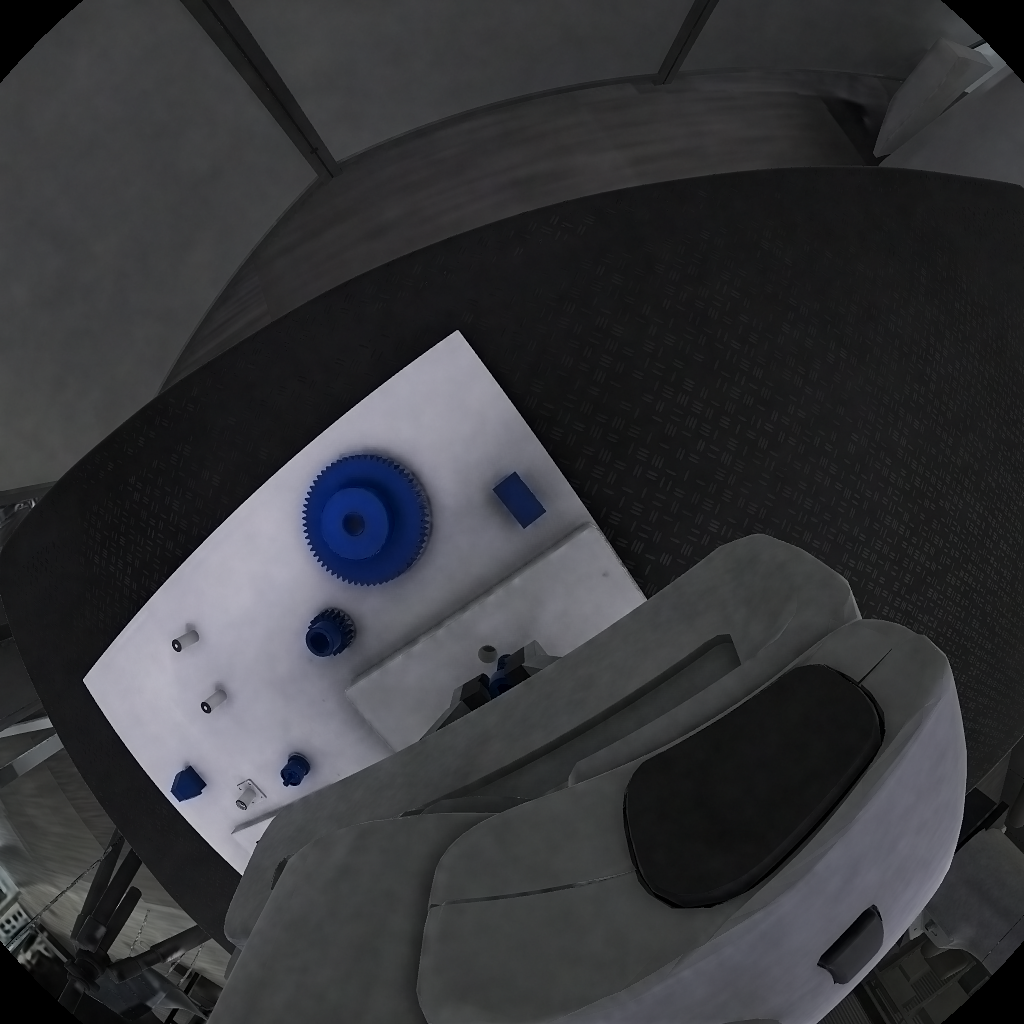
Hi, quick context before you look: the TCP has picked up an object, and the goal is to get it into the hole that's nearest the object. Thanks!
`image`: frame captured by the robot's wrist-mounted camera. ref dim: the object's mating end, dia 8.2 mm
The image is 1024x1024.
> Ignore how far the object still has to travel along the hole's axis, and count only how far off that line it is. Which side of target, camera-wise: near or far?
Near.
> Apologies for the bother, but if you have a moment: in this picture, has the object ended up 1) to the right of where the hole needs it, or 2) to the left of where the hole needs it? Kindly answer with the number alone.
1
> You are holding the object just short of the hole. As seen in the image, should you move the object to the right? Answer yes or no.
No
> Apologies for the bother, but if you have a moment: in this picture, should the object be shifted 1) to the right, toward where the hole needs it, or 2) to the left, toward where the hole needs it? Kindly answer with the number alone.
2
